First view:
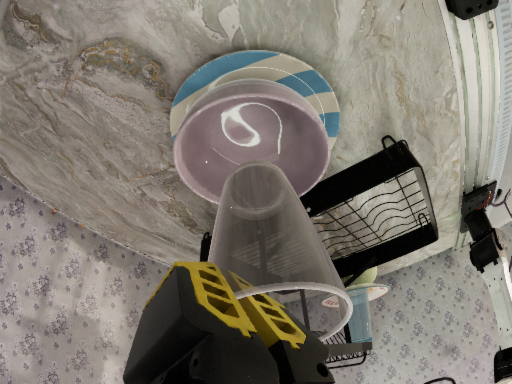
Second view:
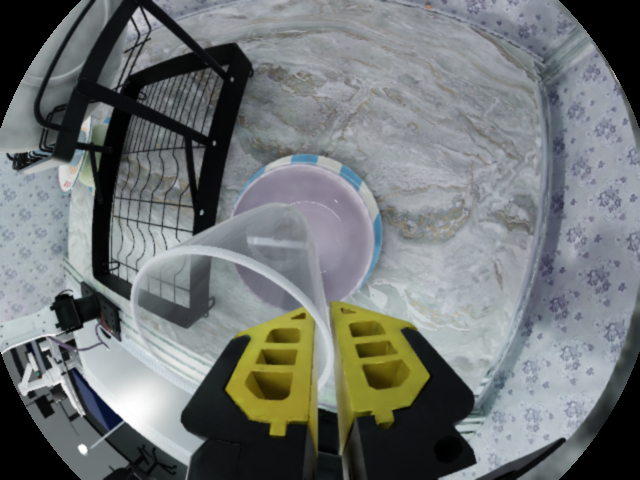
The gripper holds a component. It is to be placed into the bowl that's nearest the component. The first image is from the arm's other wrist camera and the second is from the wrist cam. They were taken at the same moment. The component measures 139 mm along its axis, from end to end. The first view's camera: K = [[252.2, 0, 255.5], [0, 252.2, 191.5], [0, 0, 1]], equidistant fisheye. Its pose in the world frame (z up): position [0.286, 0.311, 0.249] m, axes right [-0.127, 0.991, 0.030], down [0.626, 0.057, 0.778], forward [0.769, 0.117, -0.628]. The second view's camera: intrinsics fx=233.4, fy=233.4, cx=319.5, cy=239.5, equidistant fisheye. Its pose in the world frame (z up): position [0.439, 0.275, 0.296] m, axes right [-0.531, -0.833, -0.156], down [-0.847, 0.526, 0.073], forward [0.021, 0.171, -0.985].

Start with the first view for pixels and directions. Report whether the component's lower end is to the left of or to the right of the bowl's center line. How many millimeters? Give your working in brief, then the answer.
Leading end at (256, 189), bowl at (252, 164)
Gap along the axis ≈ 22.2 mm
Pushed straight in, it lands at (255, 171)
Its miss has a component of 3.1 px to the right
Scale that way ≈ 1.02 px/mm
Offset = 3.1 / 1.02 = 3.0 mm
Answer: 3.0 mm right

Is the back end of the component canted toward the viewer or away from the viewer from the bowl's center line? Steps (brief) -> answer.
If it were straight, the component would be seen about 50° from end-on
It's seen about 33° from end-on
Its back end leans 50 - 33 = 17° toward the viewer, so its leading end points away from the viewer
Answer: Toward

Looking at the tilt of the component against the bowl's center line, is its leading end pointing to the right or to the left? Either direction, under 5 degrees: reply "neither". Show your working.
Leading end at (256, 189)
50 mm back along its center line: (261, 224)
If it were straight, that would be at (257, 235)
The difference has a component of 3.5 px to the right
At about 1.25 px/mm, that's 3.5 / 1.25 = 2.8 mm
Its back end leans asin(2.8 / 50) = 3° that way, so its leading end points to the left
Answer: neither

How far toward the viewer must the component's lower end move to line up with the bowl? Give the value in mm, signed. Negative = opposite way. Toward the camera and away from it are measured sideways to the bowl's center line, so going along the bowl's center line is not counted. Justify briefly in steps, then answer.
The first view: leading end at (256, 189), bowl at (252, 164)
The second view: leading end at (278, 235), bowl at (294, 240)
Let g be the gap along the axis, d the offset away from the first view's camera, and s the offset to the right in the first view
s ≈ 3.0 mm
In the first view it looks 23.1 mm out along the axis: 0.7 g + 0.71 d - 0.01 s = 23.1
In the second view it looks -8.3 mm across the axis (down is positive): -0.91 d + 0.41 s = -8.3
Solving: g = 22.4 mm, d = 10.5 mm
Answer: 10.5
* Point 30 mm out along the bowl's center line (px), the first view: (252, 188)
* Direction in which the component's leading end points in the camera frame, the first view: [-0.08, -0.55, 0.83]
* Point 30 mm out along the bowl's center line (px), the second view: (285, 243)
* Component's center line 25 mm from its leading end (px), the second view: (273, 245)
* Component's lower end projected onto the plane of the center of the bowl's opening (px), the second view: (285, 234)

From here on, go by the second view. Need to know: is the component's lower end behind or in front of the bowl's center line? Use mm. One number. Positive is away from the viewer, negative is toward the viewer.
7.6

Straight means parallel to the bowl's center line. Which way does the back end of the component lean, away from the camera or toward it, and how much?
Toward the camera, 5 degrees.

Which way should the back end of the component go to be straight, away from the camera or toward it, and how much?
Away from the camera, 5 degrees.
